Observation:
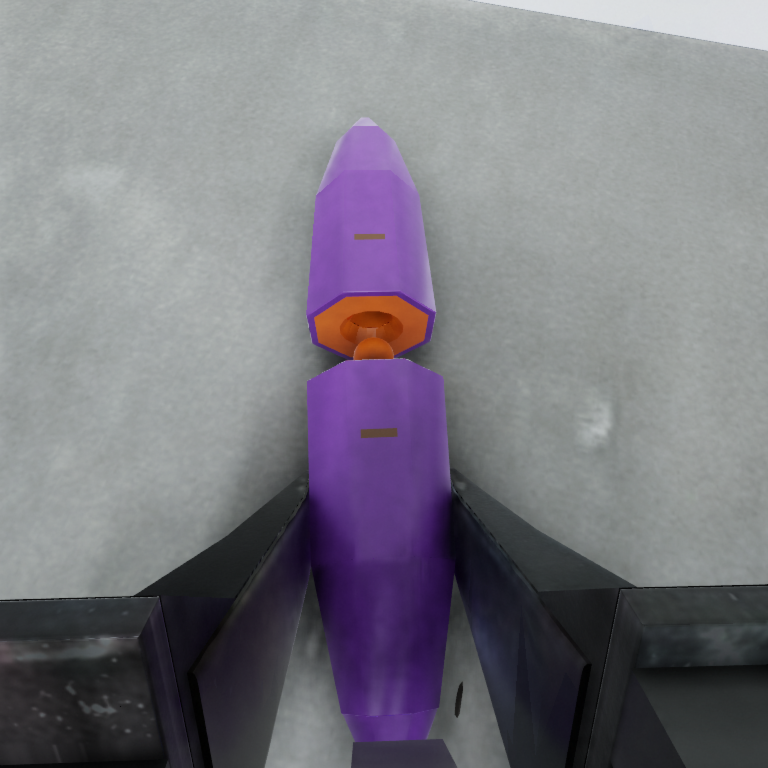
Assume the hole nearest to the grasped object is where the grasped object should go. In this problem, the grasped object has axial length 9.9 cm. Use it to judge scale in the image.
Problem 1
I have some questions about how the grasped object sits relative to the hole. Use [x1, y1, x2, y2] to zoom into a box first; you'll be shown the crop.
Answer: [300, 280, 480, 460]
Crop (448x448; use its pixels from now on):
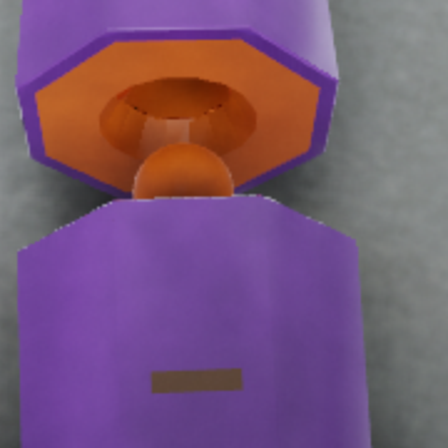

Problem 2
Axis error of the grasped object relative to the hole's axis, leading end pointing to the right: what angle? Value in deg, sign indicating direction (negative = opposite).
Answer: -1

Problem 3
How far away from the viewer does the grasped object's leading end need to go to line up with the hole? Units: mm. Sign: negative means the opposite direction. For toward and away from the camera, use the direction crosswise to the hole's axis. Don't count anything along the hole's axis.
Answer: -1.9

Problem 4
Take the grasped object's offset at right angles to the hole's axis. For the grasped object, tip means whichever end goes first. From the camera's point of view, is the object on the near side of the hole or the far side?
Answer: The far side.

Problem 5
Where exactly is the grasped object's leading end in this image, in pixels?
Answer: (181,150)

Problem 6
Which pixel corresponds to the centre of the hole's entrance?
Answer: (178,122)

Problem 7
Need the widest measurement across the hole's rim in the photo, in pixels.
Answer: 150 px

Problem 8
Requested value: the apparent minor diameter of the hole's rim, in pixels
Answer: 81 px

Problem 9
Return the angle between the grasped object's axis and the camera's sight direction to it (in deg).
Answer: 60°

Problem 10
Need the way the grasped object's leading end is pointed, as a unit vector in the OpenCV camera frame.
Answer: [-0.05, -0.90, 0.43]

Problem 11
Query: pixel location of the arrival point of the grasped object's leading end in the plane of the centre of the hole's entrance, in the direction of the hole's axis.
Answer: (181,130)

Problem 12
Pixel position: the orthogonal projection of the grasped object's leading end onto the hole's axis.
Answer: (178,141)

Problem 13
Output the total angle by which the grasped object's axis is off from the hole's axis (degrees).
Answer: 1°
